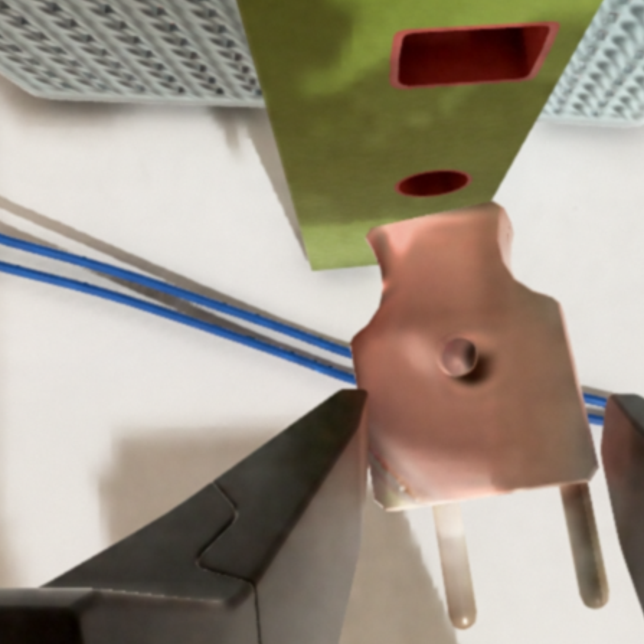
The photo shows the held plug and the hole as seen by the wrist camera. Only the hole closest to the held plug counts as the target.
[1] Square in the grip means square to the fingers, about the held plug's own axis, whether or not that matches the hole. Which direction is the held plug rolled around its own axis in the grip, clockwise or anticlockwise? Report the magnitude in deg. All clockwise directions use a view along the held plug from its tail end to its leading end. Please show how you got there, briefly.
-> Across its leading end, its midline runs from [374, 241] to [508, 211]
Square in the fingers, that would run from [371, 234] to [508, 218]
So it's rolled about 14° anticlockwise
=> 14° anticlockwise

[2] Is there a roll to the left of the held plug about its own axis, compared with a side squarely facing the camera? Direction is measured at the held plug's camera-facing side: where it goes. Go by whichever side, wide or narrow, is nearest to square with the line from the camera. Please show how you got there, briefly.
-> Across its leading end, its midline runs from [374, 241] to [508, 211]
Square to the camera, that would run from [372, 237] to [508, 215]
So it's rolled about 9° to the left
=> yes

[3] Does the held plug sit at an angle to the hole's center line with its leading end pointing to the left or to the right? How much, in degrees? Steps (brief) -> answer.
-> Leading end at [440, 226]
50 mm back along its center line: [490, 551]
If it were straight, that would be at [481, 548]
The difference has a component of 9.5 px to the right
At about 6.87 px/mm, that's 9.5 / 6.87 = 1.4 mm
Its tail end leans asin(1.4 / 50) = 2° that way, so its leading end points to the left
=> 2° left

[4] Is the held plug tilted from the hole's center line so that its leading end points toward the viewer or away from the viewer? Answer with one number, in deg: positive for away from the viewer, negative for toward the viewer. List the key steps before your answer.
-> If it were straight, the held plug would be seen about 75° from end-on
It's seen about 67° from end-on
Its tail end leans 75 - 67 = 8° toward the viewer, so its leading end points away from the viewer
=> +8

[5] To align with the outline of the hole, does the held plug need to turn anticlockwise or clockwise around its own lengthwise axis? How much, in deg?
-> 18° clockwise

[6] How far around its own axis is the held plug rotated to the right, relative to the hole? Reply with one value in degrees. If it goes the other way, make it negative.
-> -18

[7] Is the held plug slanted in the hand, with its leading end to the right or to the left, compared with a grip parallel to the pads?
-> left

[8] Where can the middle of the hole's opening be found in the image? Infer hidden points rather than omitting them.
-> [470, 57]

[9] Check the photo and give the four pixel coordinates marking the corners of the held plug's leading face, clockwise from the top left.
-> [360, 224], [501, 192], [514, 228], [388, 255]

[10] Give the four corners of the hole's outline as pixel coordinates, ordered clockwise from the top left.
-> [401, 33], [553, 24], [528, 78], [396, 86]

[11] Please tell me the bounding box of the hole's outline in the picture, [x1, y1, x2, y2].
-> [396, 24, 553, 86]

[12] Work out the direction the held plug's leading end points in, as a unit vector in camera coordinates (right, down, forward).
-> [-0.14, -0.95, 0.27]

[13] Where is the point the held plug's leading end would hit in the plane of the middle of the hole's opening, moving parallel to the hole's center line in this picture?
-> [420, 65]
